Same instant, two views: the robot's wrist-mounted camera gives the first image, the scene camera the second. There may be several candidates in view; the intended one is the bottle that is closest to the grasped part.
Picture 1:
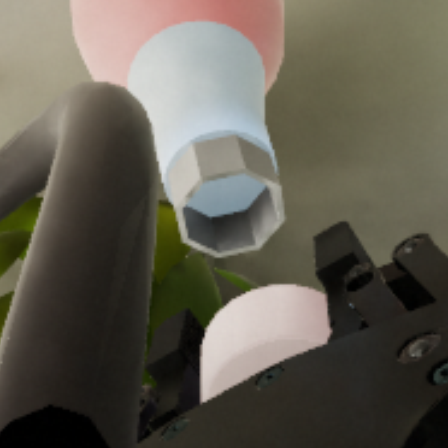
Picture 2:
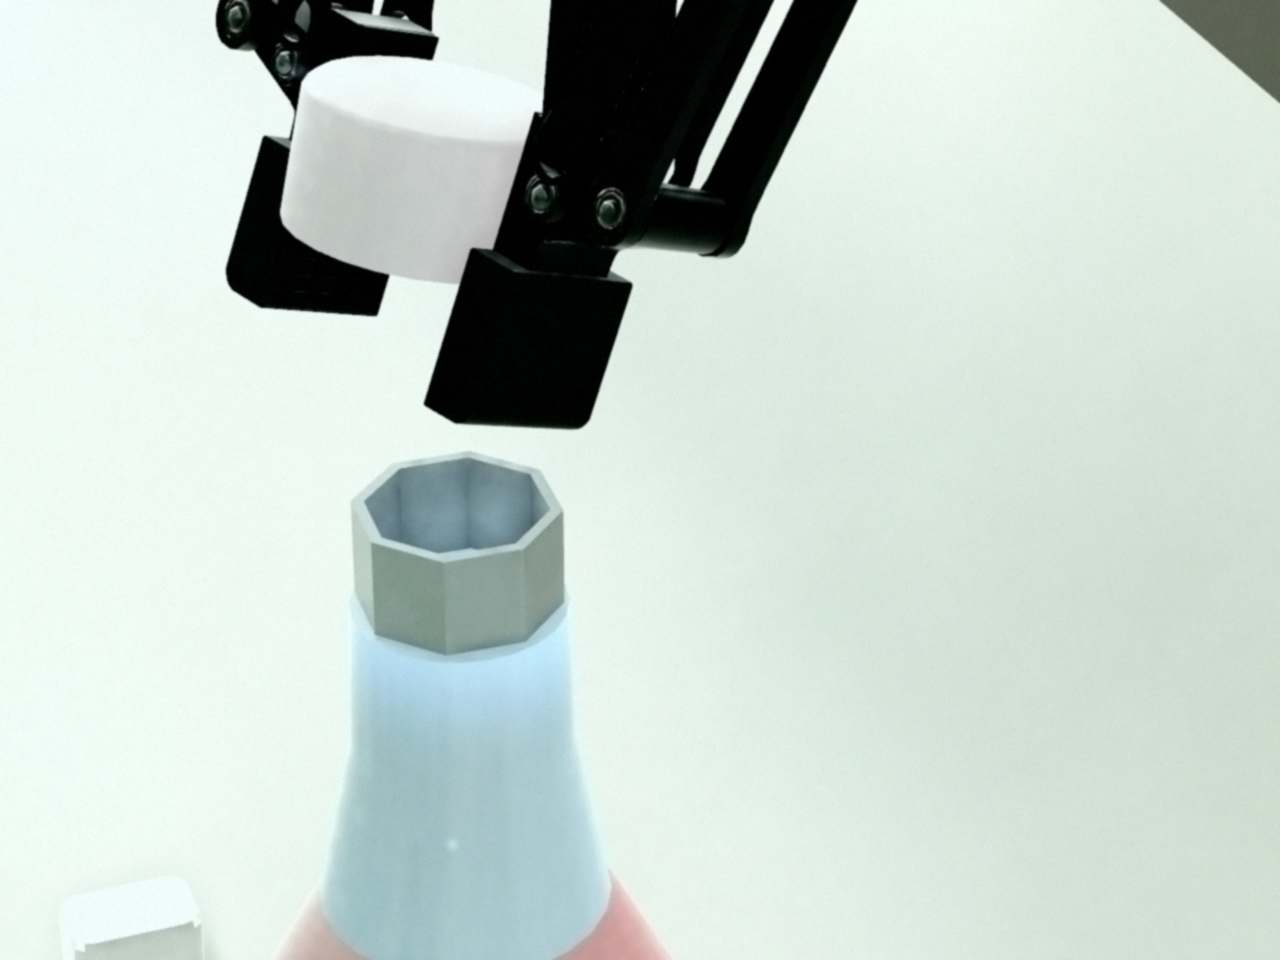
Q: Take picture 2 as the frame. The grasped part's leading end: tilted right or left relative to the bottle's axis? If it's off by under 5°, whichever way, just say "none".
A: left

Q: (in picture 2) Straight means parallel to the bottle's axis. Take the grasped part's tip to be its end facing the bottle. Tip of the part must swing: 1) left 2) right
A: 2

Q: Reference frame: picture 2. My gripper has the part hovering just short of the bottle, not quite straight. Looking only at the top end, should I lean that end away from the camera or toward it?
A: Toward the camera.

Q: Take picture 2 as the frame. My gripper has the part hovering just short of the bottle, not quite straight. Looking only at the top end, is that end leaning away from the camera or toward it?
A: Away from the camera.

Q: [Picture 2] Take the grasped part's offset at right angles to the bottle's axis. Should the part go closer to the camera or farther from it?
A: Farther

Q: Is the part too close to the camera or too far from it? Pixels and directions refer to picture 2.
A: Too close

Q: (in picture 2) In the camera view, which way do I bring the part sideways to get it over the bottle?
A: To the right
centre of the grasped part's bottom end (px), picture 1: (280, 352)
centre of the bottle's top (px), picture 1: (231, 214)
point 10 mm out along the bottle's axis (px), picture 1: (239, 244)
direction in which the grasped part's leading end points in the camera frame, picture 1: [-0.09, -0.46, 0.89]
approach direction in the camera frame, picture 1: [-0.22, -0.62, 0.75]
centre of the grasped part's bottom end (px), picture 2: (415, 235)
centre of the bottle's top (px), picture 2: (457, 505)
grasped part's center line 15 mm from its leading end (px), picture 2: (437, 105)
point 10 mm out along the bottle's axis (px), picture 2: (454, 431)
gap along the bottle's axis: 0.0373 m
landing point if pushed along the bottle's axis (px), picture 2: (424, 523)
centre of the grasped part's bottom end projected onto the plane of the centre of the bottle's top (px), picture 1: (246, 227)

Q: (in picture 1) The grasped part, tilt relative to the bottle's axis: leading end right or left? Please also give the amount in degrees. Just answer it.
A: right, 5°

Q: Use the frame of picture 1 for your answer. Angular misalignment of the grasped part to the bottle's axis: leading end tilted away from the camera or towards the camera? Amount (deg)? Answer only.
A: away, 13°

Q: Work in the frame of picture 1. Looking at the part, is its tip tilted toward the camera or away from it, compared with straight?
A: away

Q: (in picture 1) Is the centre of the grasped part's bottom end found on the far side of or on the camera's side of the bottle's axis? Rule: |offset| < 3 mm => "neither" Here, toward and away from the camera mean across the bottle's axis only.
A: far side
